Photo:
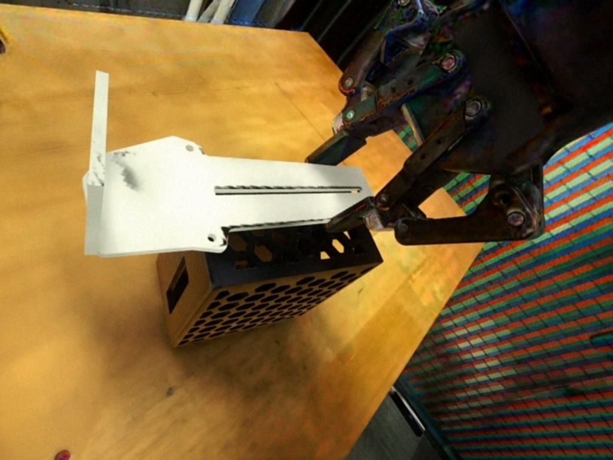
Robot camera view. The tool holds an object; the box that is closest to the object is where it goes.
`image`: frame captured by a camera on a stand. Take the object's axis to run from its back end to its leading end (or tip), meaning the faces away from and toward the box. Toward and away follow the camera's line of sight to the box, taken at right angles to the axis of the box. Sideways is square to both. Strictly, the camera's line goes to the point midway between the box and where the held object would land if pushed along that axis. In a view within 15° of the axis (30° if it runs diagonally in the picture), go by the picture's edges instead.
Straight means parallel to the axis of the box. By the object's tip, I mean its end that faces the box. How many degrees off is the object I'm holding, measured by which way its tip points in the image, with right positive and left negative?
-4°
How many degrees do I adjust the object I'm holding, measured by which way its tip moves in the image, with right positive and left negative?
4°
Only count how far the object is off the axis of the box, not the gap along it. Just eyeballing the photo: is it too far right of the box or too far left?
It's too far left.
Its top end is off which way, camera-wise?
Toward the camera.
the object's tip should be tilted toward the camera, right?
yes
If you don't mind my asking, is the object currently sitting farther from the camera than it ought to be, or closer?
closer
